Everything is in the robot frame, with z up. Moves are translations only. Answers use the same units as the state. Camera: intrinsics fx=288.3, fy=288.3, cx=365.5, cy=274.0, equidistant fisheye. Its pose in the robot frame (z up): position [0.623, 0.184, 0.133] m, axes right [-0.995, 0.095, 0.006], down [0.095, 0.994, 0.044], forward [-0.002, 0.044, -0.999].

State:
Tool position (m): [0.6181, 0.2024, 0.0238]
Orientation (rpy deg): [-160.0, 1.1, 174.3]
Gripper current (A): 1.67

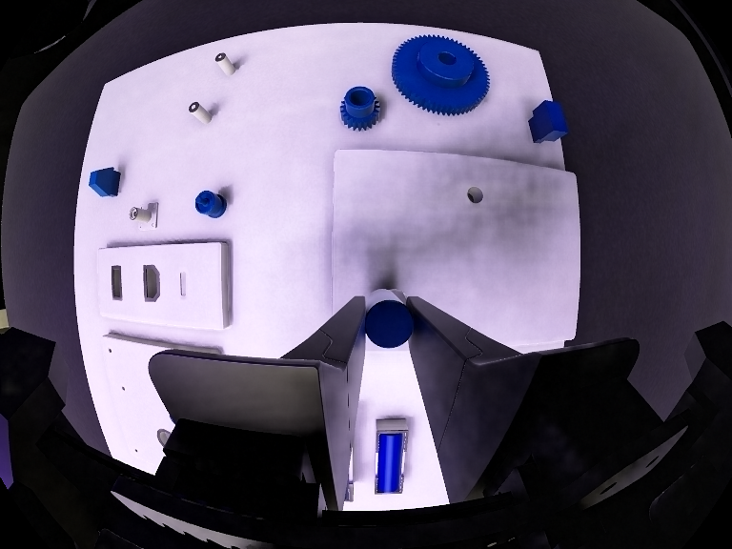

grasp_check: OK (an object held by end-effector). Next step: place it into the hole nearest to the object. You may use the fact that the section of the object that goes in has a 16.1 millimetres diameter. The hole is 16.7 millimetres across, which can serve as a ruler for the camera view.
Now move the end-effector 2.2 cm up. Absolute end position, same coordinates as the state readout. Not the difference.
[0.6181, 0.2024, 0.0458]

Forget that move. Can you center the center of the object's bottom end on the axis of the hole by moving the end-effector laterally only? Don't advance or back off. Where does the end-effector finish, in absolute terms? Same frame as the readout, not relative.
[0.6124, 0.2039, 0.0238]

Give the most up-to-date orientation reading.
[-160.0, 1.1, 174.3]
